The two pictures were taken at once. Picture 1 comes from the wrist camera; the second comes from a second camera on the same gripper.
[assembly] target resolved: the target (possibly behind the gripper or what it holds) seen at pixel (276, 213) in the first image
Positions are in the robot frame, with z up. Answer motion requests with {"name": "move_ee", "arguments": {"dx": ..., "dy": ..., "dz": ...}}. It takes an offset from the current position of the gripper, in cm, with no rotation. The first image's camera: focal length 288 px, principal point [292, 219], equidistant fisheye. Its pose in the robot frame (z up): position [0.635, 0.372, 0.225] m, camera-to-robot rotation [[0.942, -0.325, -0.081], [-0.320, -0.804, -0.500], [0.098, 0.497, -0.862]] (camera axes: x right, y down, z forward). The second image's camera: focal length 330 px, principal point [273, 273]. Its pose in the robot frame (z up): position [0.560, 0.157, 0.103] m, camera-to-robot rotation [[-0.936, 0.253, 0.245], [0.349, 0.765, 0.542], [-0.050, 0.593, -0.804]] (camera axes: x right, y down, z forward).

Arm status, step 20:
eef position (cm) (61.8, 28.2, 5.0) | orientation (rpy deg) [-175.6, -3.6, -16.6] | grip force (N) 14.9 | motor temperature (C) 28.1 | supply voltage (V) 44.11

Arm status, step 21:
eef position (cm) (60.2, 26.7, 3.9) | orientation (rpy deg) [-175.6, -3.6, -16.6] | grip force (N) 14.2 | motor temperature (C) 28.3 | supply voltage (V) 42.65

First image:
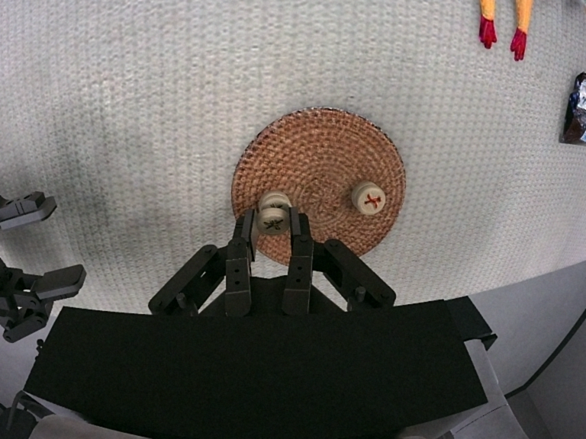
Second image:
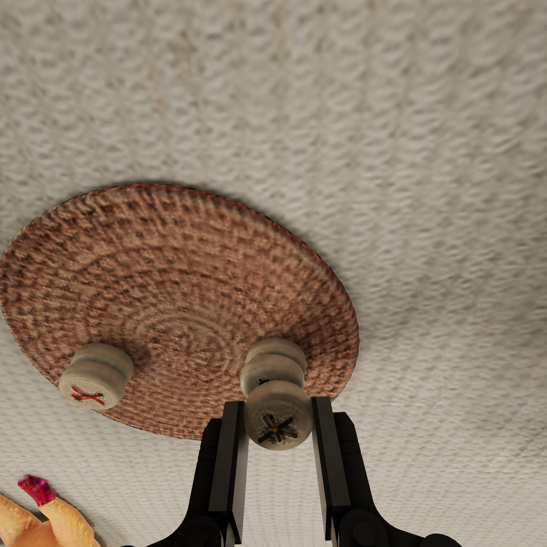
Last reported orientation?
[-175.6, -3.6, -16.6]
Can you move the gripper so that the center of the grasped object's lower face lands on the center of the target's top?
{"name": "move_ee", "arguments": {"dx": 0.3, "dy": -0.1, "dz": -0.7}}
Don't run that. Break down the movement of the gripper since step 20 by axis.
(-1.6, -1.5, -1.1)
